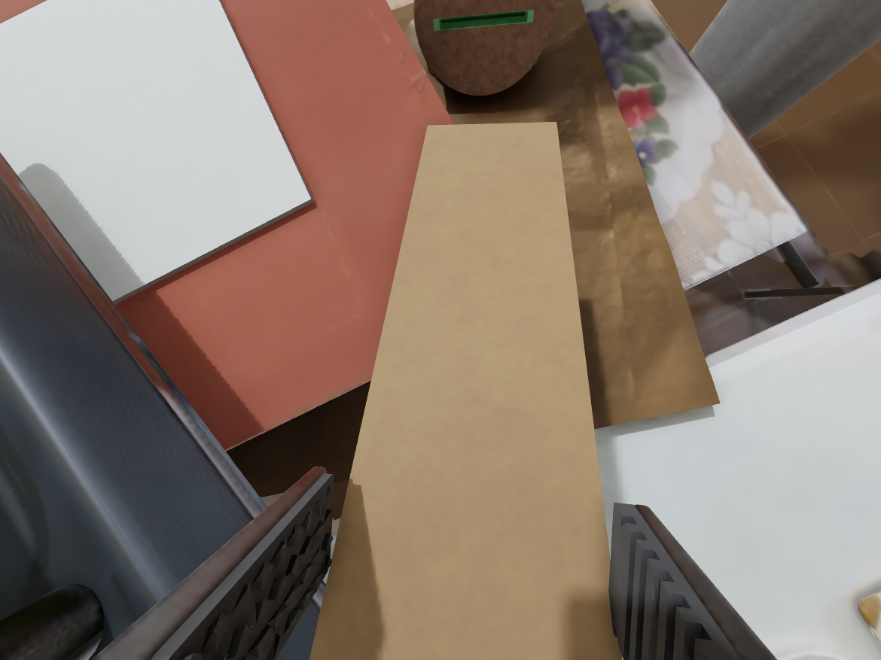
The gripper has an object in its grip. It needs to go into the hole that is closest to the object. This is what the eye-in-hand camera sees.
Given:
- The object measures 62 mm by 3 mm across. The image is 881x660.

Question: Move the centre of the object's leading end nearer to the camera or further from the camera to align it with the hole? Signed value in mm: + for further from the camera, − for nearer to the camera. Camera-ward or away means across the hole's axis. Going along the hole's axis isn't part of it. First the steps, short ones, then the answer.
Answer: Leading end at (490, 126), hole at (483, 20)
Gap along the axis ≈ 146.8 mm
Pushed straight in, it lands at (483, 21)
Its miss has a component of 0.7 px further from the camera
Scale that way ≈ 1.72 px/mm
Offset = 0.7 / 1.72 = 0.4 mm
So: -0.4
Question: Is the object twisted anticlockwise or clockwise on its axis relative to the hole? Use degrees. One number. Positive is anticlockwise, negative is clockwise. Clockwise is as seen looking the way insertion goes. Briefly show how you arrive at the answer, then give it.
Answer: Across its leading end, its midline runs from (427, 128) to (556, 124)
Matched to the hole, that would run from (427, 128) to (556, 124)
So it's rolled about 0°
So: 0
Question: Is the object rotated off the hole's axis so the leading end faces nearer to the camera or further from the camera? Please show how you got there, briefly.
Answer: Leading end at (490, 126)
50 mm back along its center line: (486, 199)
If it were straight, that would be at (495, 193)
The difference has a component of 5.3 px further from the camera
At about 2.02 px/mm, that's 5.3 / 2.02 = 2.6 mm
Its back end leans asin(2.6 / 50) = 3° that way, so its leading end points nearer to the camera
So: nearer
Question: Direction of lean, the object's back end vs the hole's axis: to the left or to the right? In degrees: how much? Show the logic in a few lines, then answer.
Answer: Leading end at (490, 126)
50 mm back along its center line: (486, 199)
If it were straight, that would be at (495, 193)
The difference has a component of 8.9 px to the left
At about 2.5 px/mm, that's 8.9 / 2.5 = 3.6 mm
Its back end leans asin(3.6 / 50) = 4° that way, so its leading end points to the right
So: left, 4 deg
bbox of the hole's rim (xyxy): [438, 11, 528, 29]
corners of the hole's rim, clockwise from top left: (438, 19), (528, 11), (527, 21), (439, 29)
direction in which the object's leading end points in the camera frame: [0.09, -0.87, 0.49]
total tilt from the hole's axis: 5 deg
